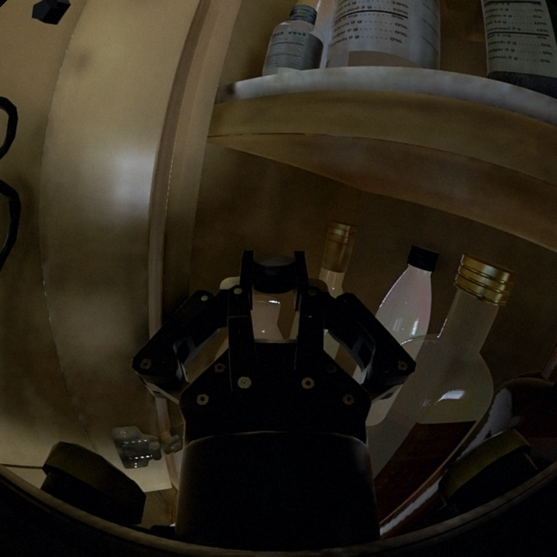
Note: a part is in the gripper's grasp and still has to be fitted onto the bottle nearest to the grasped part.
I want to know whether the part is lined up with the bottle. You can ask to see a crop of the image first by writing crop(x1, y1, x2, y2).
crop(220, 240, 320, 340)
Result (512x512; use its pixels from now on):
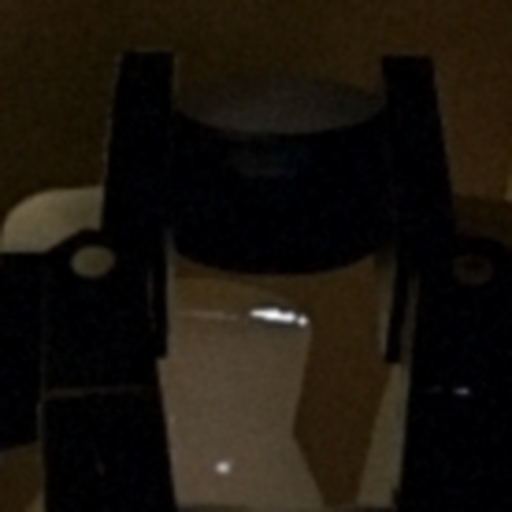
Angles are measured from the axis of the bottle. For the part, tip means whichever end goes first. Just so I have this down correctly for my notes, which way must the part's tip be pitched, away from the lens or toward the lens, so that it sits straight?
Toward
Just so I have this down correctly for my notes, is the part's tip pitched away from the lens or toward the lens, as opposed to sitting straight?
Away
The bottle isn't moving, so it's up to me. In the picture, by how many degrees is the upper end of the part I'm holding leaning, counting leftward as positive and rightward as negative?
8.3°
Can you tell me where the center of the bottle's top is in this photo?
[223, 315]
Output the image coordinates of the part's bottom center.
[272, 233]
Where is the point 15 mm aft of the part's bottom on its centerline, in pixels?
[275, 129]
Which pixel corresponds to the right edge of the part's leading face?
[381, 238]
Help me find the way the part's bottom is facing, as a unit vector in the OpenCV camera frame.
[-0.03, 0.94, 0.35]
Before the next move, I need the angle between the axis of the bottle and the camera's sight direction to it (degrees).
66.1 degrees
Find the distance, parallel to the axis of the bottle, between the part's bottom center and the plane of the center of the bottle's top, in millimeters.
13.1 mm
